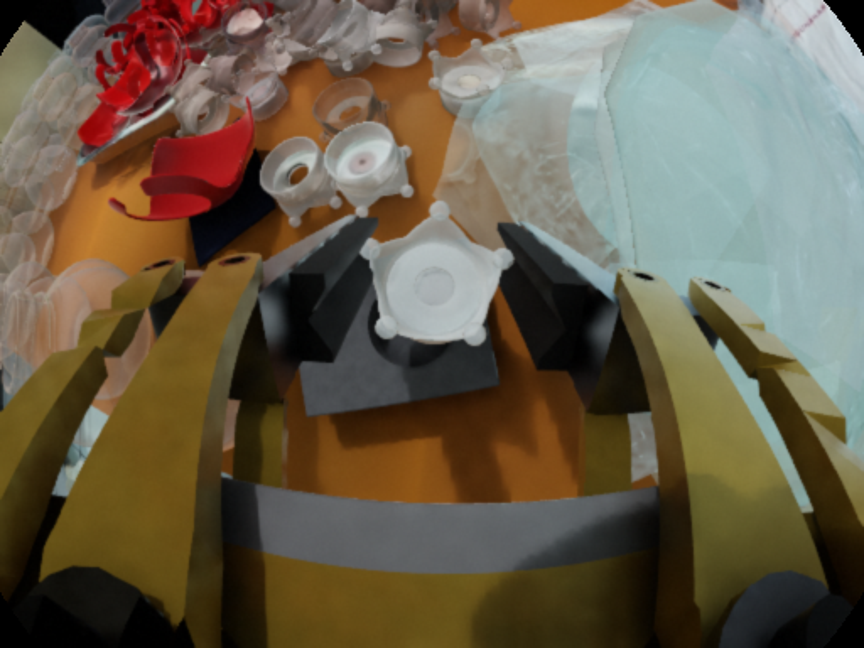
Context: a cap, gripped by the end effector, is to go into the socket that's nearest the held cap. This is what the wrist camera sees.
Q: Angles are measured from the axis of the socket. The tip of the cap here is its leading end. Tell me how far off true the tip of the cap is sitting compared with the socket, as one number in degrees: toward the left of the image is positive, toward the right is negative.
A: 10°
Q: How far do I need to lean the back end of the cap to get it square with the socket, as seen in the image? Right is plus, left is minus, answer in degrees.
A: -10°
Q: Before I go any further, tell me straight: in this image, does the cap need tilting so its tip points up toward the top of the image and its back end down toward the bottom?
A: Yes
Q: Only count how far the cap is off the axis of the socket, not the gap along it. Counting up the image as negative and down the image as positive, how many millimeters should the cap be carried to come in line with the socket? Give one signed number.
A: +8 mm
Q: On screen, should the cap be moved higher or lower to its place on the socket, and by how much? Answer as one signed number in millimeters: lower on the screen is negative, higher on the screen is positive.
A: -8 mm
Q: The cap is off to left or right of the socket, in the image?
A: Right
